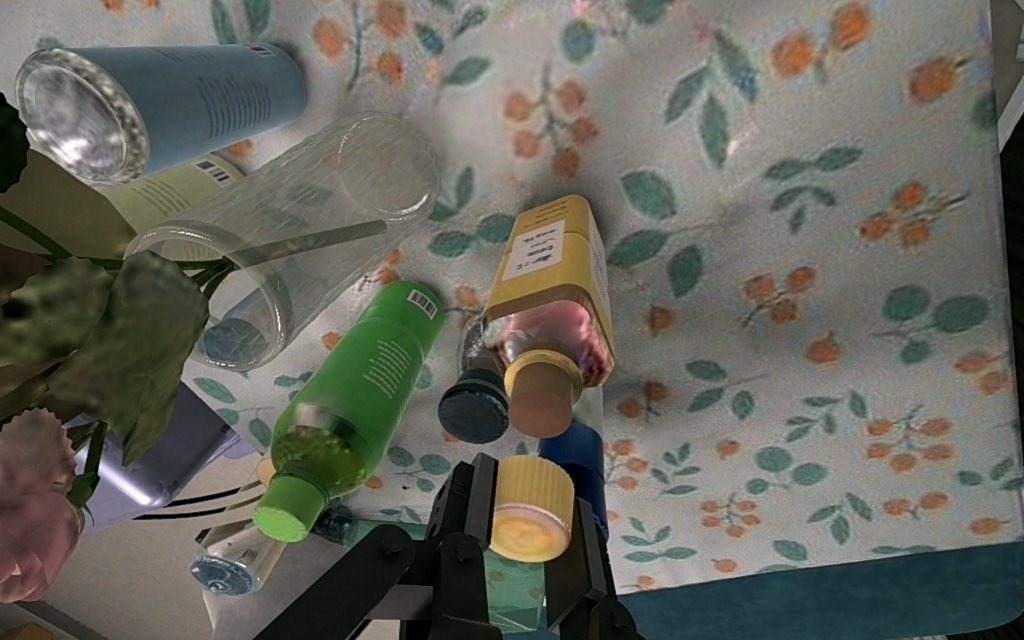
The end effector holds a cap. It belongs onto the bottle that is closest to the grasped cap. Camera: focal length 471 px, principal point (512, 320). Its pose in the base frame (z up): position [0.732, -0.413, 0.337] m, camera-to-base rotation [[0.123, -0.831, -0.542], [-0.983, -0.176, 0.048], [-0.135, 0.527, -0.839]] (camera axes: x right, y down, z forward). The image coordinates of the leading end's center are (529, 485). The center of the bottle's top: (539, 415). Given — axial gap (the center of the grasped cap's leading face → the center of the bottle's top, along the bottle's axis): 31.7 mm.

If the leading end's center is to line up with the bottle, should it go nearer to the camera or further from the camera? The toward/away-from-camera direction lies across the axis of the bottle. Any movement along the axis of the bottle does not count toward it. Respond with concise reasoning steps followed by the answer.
Leading end at (529, 485), bottle at (539, 415)
Gap along the axis ≈ 31.7 mm
Pushed straight on, it lands at (537, 420)
Its miss has a component of 6.0 px further from the camera
Scale that way ≈ 1.82 px/mm
Offset = 6.0 / 1.82 = 3.3 mm
Answer: nearer

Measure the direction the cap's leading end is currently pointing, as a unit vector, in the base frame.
[0.01, -0.02, -1.00]

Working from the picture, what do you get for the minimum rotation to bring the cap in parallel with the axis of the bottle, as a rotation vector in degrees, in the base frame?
[1, 1, 0]

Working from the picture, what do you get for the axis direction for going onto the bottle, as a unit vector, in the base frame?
[0.00, 0.00, -1.00]
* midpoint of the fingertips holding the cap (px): (521, 507)
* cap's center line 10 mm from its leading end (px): (526, 509)
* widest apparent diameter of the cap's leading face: 88 px
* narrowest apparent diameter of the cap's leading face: 57 px
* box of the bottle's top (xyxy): [507, 390, 572, 438]
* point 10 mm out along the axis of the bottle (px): (537, 433)
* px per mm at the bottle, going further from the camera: 1.8
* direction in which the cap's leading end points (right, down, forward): [0.16, -0.53, 0.83]
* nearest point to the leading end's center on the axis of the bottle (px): (531, 479)
